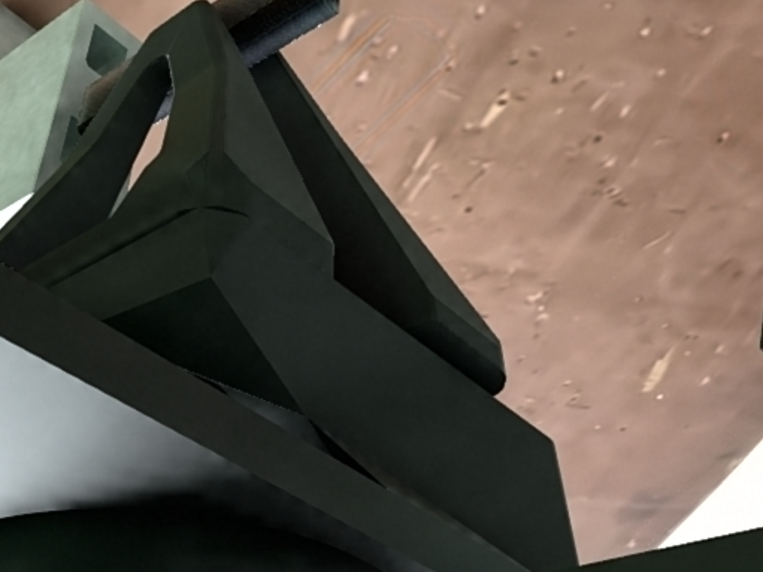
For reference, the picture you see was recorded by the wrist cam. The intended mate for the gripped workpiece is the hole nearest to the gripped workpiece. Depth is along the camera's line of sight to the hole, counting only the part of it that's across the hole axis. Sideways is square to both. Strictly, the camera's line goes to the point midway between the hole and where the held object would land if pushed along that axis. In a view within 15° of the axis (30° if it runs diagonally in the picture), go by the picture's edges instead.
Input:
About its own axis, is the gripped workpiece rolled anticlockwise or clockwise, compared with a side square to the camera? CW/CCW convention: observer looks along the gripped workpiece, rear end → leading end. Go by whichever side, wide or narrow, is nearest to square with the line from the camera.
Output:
Anticlockwise
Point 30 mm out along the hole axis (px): (191, 86)
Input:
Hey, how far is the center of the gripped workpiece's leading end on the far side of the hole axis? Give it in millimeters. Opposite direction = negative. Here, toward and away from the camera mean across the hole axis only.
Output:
4.0
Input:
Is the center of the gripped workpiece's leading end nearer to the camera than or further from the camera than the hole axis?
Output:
Further
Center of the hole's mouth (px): (84, 151)
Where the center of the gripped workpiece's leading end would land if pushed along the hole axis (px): (85, 129)
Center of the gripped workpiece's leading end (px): (97, 121)
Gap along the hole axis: 4.0 mm
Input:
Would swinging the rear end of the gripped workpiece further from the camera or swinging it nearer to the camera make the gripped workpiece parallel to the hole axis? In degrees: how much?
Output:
1° further
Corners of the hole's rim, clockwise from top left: (71, 114), (107, 141), (97, 189), (58, 163)
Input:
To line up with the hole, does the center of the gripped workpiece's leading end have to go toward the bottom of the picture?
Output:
Yes
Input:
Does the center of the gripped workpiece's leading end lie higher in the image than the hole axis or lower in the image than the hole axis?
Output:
Higher
